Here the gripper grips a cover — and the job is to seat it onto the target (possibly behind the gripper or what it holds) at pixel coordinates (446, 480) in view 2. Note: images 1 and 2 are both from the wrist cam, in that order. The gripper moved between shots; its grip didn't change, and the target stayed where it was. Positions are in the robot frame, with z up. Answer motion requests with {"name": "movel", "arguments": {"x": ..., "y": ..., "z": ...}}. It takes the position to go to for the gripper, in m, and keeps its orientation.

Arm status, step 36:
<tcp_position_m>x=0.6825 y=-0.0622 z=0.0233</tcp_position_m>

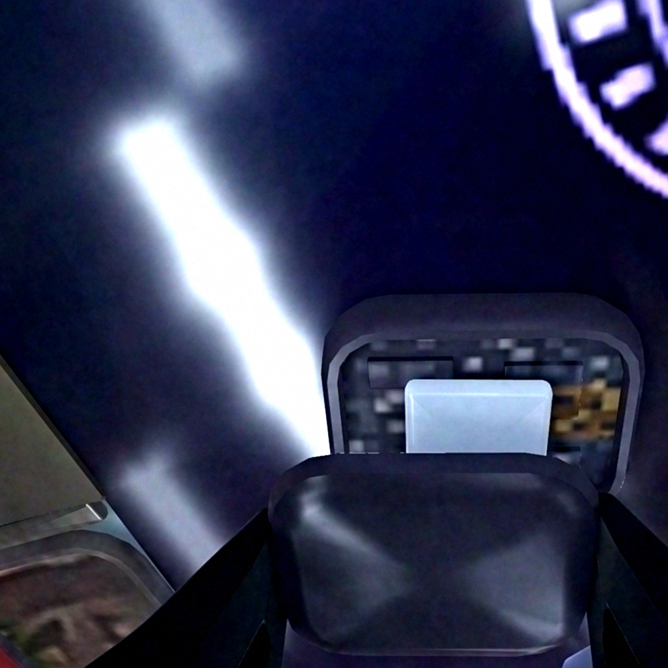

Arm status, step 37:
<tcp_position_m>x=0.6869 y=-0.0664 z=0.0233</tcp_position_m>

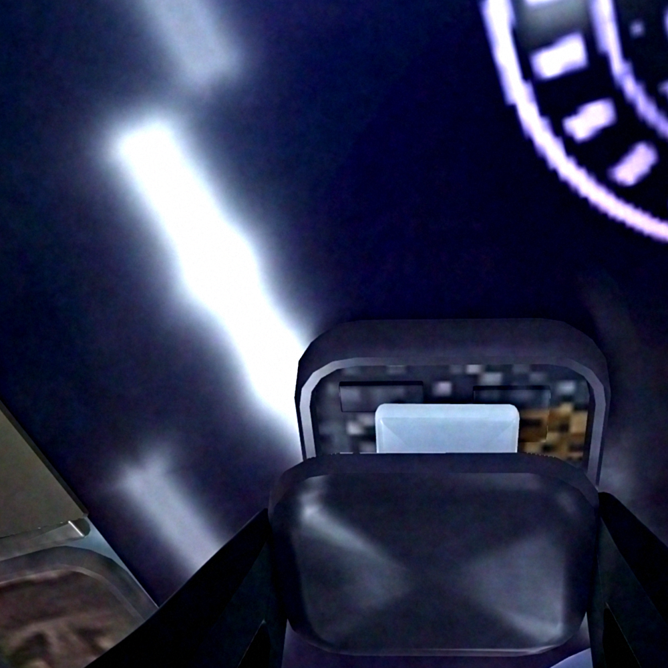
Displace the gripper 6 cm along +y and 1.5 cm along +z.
{"name": "movel", "arguments": {"x": 0.6869, "y": -0.0064, "z": 0.0383}}
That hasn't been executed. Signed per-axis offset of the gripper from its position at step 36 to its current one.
x=0.0044 y=-0.0042 z=0.0000
